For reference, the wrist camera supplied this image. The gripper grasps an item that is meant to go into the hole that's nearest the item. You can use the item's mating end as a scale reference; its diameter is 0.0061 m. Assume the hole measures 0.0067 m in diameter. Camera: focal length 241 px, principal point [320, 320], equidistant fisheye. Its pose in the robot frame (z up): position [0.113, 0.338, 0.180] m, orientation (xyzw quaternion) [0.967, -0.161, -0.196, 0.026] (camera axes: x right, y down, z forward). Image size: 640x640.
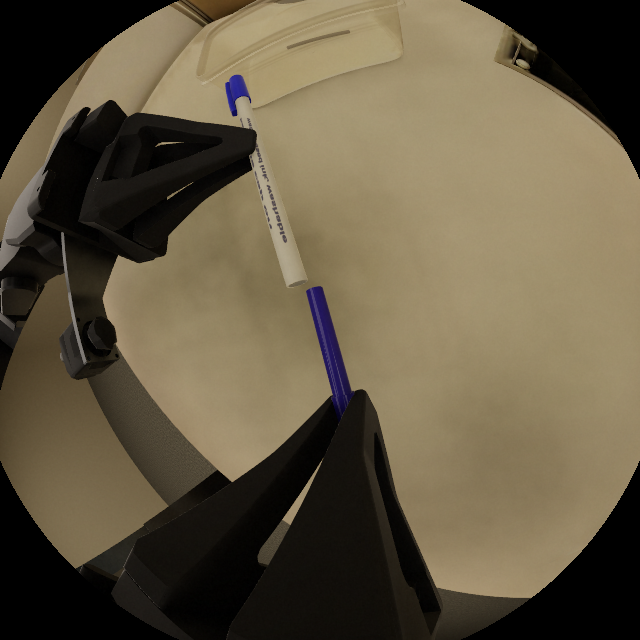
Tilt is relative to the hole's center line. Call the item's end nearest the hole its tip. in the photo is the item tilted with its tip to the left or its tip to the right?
right
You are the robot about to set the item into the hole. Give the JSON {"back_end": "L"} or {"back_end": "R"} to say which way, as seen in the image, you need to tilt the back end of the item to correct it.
{"back_end": "R"}
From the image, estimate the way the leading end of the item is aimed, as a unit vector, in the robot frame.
[-0.01, 0.98, -0.18]
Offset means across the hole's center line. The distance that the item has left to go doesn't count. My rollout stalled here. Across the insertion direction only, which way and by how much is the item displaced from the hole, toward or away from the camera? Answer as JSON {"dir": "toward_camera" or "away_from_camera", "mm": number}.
{"dir": "toward_camera", "mm": 5}
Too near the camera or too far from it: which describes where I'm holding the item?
Too near the camera.
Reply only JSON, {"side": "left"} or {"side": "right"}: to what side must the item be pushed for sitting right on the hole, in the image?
{"side": "left"}
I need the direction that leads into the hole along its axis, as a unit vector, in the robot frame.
[0.00, 1.00, -0.03]
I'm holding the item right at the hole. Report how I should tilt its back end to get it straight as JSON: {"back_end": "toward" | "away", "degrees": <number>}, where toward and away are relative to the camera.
{"back_end": "away", "degrees": 8}
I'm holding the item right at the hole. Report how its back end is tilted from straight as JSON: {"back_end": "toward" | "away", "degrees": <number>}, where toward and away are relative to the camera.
{"back_end": "toward", "degrees": 8}
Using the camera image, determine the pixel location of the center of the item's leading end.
[314, 289]
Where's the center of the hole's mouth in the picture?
[297, 283]
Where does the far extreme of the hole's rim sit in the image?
[298, 285]
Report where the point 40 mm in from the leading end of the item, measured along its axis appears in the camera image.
[345, 404]
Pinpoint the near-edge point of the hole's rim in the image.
[296, 282]
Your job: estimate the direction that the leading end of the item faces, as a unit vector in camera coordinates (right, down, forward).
[-0.25, -0.95, 0.19]
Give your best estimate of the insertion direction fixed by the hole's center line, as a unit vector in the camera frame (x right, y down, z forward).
[-0.31, -0.95, 0.04]
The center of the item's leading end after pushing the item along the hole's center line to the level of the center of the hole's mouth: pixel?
[310, 276]
